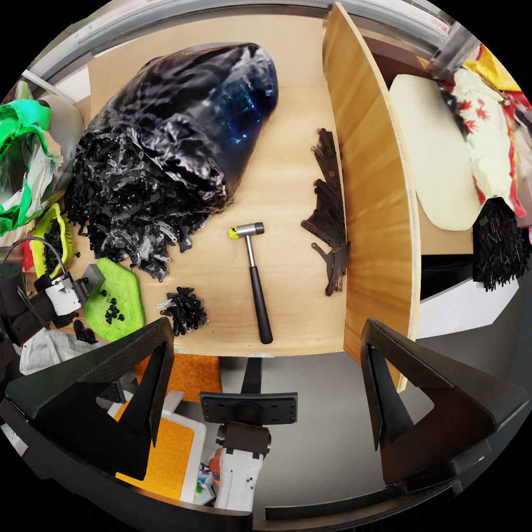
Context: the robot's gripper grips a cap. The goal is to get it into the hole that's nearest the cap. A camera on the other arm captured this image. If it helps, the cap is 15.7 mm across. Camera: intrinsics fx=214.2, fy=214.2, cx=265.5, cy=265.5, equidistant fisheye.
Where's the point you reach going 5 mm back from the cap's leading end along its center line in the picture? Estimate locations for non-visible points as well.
[83, 281]

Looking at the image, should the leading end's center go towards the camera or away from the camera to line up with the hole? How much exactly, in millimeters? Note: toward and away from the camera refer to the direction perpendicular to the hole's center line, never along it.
Can't tell exactly from this view: probably between 9.0 mm towards and 7.0 mm away. I'd look again from closer, or from another side.

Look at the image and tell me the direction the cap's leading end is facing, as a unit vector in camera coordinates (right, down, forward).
[-0.21, -0.22, 0.95]

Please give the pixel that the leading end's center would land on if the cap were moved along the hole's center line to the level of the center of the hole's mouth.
[86, 280]

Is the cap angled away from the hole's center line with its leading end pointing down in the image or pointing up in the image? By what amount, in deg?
Unclear from this view: probably between 47° up and 2° down. I'd look again from closer, or from another side.

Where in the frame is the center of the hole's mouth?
[86, 280]

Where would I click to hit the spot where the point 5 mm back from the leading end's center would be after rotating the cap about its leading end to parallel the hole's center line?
[83, 281]

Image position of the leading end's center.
[84, 281]

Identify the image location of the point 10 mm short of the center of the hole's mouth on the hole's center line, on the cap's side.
[83, 281]

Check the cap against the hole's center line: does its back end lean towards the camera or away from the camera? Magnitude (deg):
Unclear from this view: probably between 36° towards and 13° away. A closer look or another angle would help.

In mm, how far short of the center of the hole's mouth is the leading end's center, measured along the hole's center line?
Can't tell exactly at this size: about 0 to 12 mm. A closer look would settle it.
